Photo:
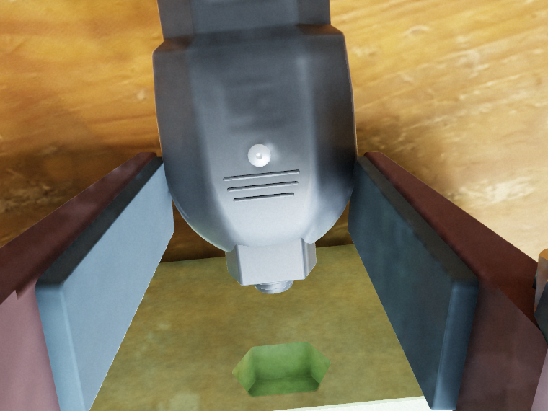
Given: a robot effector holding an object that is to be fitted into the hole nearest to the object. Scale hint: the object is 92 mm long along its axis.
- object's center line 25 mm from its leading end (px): [264, 191]

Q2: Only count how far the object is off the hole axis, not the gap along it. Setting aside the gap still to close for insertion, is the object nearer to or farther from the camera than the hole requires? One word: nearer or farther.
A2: farther

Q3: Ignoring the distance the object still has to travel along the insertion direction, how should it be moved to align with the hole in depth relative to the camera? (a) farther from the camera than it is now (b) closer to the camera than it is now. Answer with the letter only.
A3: b

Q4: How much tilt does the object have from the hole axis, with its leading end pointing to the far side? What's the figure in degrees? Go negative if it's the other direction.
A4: 0.2
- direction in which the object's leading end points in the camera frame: [0.10, 0.94, 0.31]

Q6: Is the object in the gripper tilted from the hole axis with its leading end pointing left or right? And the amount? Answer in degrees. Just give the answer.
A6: 0.3 degrees right
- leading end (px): [274, 284]
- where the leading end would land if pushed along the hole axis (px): [281, 361]
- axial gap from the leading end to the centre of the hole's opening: 23 mm
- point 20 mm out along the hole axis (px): [274, 301]
